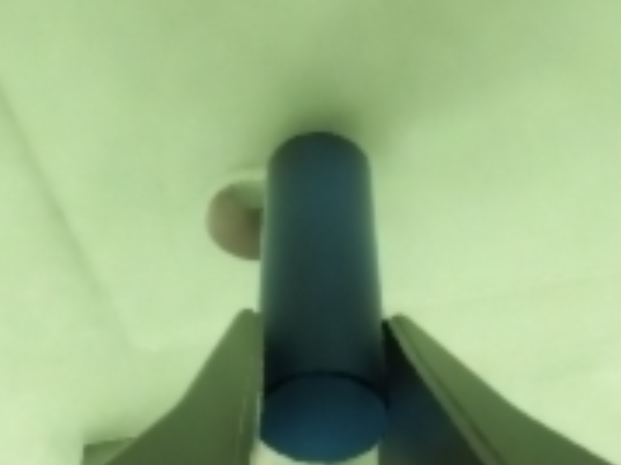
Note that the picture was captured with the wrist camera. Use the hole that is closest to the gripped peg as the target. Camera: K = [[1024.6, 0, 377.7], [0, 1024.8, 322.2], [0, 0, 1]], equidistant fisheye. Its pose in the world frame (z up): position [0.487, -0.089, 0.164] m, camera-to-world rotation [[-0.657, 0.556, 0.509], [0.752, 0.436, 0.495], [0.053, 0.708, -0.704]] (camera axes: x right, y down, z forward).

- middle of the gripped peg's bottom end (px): [318, 175]
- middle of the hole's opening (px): [257, 221]
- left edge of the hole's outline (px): [205, 221]
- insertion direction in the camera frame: [-0.05, -0.71, 0.70]
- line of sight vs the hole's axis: 39°
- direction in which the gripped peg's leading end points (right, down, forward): [-0.05, -0.67, 0.74]
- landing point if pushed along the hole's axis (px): [318, 164]

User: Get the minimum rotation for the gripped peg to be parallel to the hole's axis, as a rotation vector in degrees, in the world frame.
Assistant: [-2, 2, 0]

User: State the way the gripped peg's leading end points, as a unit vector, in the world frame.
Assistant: [0.04, 0.04, -1.00]

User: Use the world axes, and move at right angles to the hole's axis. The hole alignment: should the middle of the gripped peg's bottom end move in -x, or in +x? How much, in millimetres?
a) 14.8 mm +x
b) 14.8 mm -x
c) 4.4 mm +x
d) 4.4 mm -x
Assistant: a

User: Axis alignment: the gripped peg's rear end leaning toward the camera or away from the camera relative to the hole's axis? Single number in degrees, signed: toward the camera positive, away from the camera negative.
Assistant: +3

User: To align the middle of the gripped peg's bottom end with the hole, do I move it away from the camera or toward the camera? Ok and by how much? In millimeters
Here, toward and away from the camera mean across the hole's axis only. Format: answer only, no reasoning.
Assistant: away, 11.6 mm

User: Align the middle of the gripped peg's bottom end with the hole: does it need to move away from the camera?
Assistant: yes

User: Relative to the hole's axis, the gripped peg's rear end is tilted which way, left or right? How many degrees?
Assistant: 0°

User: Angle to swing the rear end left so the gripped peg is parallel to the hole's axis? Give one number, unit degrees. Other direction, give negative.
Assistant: 0
